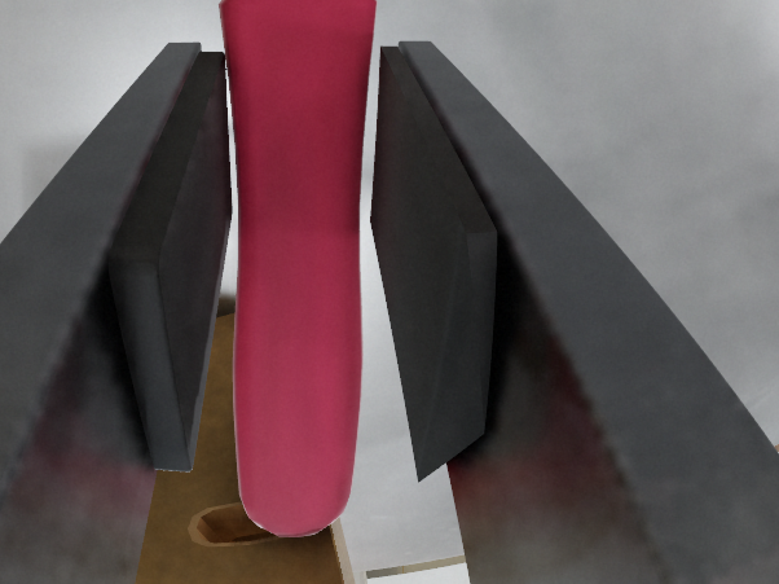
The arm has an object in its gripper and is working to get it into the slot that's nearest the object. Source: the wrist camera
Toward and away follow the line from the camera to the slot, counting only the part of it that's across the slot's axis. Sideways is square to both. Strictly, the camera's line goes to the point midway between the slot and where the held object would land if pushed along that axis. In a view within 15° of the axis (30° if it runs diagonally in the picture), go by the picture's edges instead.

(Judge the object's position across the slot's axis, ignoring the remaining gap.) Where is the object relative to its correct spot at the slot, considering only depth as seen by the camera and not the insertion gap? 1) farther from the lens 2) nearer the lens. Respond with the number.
2
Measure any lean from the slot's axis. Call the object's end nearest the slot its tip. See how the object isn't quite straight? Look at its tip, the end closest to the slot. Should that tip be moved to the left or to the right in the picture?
Right
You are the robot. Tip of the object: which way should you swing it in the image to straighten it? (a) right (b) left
a
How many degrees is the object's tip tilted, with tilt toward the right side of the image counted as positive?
-17°
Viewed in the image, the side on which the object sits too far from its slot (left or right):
Right
